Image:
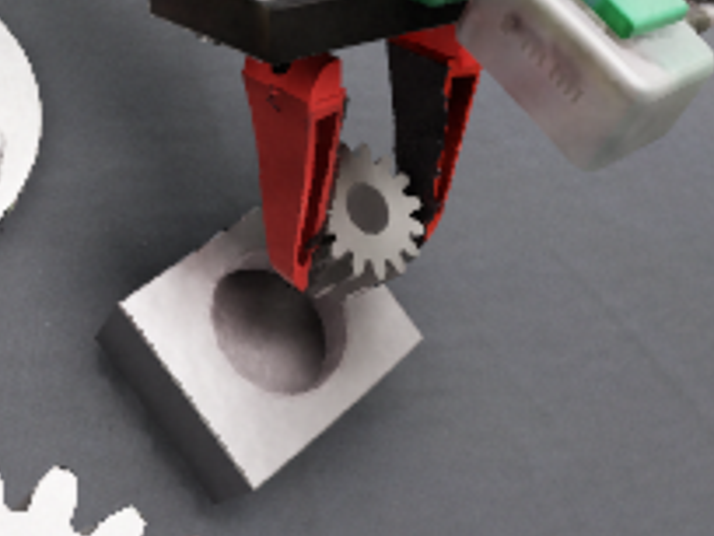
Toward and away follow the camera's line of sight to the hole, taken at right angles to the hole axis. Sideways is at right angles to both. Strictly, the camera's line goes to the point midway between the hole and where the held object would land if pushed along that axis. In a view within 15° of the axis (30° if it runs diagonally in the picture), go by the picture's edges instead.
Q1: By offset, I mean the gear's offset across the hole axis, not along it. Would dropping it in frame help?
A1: Yes
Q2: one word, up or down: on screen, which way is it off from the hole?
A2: up
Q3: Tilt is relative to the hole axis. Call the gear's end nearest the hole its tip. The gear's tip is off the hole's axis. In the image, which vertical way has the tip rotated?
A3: Up
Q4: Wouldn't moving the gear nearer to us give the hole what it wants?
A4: Yes
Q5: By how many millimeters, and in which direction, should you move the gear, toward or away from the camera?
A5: 26.6 mm toward the camera
